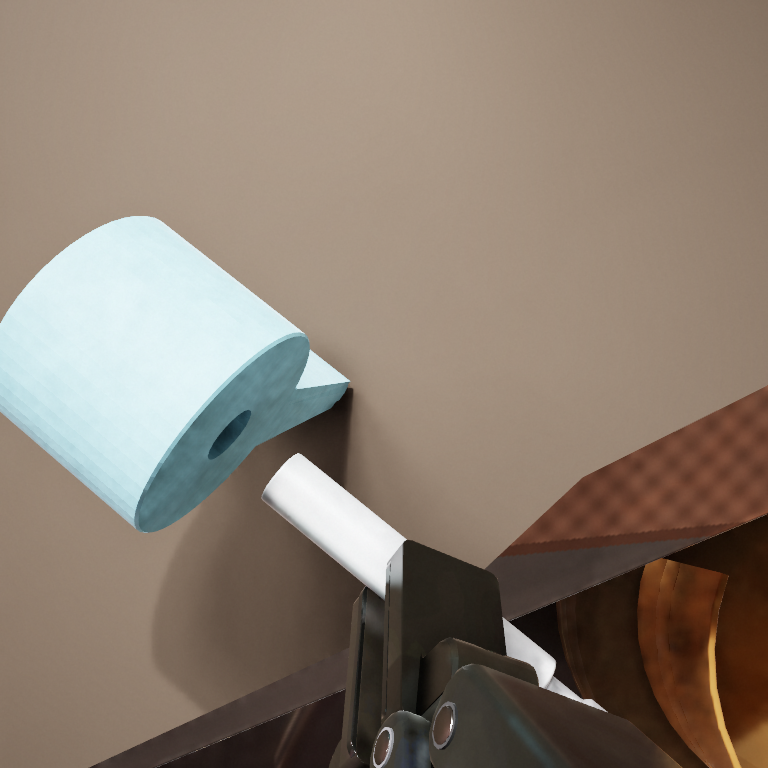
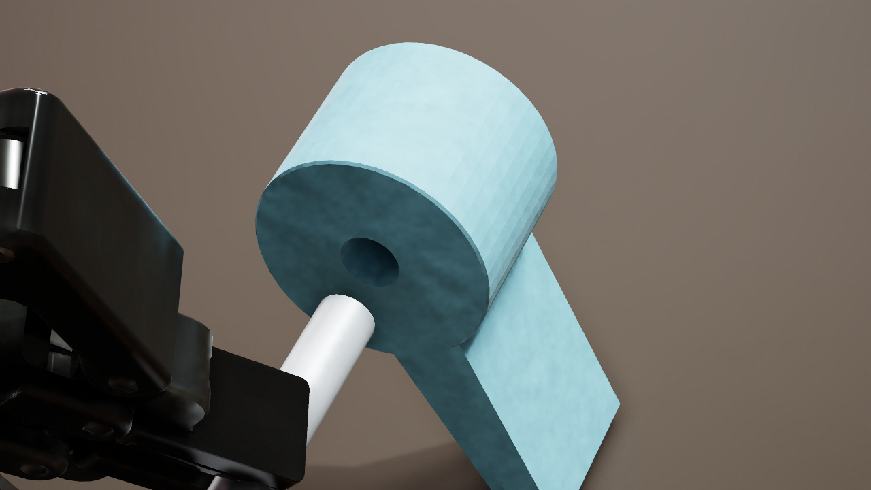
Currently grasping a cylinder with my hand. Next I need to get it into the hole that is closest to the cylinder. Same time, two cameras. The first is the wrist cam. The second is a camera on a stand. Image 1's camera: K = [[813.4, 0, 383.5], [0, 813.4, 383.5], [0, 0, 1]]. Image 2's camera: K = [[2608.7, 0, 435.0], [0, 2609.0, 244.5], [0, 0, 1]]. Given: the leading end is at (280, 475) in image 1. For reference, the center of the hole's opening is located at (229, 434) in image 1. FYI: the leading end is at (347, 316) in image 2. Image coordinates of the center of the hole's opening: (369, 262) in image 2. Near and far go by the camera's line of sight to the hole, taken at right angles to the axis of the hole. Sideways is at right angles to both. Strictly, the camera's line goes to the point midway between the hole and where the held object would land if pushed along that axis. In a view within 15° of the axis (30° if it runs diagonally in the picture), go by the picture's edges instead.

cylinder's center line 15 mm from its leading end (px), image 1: (336, 521)
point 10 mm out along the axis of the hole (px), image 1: (267, 465)
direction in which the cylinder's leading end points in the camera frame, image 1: [-0.78, -0.61, 0.14]
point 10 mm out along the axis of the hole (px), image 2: (350, 294)
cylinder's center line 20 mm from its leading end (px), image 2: (307, 384)
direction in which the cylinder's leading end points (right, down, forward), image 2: [0.37, -0.65, 0.67]
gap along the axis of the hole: 12.8 mm
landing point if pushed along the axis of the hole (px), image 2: (372, 274)
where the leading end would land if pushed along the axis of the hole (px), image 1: (233, 437)

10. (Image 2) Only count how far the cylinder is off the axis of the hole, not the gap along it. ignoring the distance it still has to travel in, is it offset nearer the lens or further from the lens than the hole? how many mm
further from the lens, 2.9 mm

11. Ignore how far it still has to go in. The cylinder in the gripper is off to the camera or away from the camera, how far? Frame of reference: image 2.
Away from the camera, 2.9 mm.
